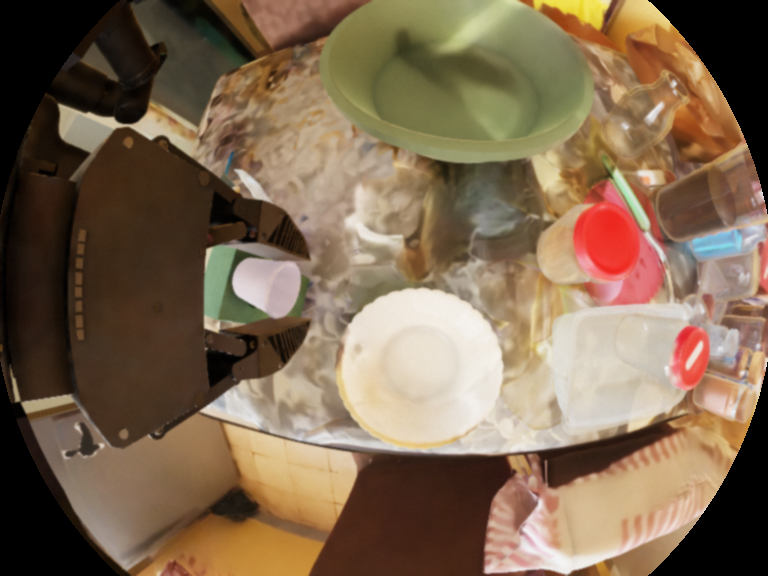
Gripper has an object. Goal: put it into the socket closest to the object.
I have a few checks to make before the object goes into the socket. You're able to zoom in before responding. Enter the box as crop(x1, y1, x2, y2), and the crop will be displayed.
crop(180, 210, 320, 350)
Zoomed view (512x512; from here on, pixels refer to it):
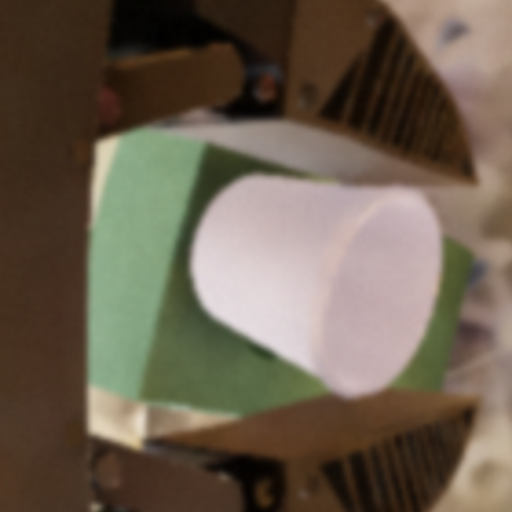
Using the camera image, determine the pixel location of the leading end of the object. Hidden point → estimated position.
(238,246)
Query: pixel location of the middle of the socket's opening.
(286,278)
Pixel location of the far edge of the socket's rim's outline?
(331,287)
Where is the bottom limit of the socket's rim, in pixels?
(270,359)
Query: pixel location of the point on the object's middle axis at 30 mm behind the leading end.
(352,284)
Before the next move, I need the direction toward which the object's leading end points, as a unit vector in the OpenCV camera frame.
[-0.95, -0.26, 0.19]
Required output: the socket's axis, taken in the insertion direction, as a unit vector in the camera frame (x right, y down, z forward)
[-0.97, -0.18, 0.19]
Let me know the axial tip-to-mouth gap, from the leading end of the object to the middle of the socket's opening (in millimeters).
5.4 mm
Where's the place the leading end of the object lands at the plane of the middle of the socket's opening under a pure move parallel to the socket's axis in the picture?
(219,242)
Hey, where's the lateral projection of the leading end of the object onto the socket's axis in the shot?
(304,282)
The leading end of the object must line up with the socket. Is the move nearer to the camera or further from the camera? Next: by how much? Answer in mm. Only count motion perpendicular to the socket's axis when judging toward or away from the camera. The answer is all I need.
Further, 25.8 mm
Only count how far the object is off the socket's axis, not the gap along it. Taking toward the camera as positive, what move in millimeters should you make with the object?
-25.8 mm
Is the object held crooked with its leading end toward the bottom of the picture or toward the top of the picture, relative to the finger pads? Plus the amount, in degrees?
Up, 14.4°
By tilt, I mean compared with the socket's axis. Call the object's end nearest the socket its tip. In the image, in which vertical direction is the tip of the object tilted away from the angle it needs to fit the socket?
Up
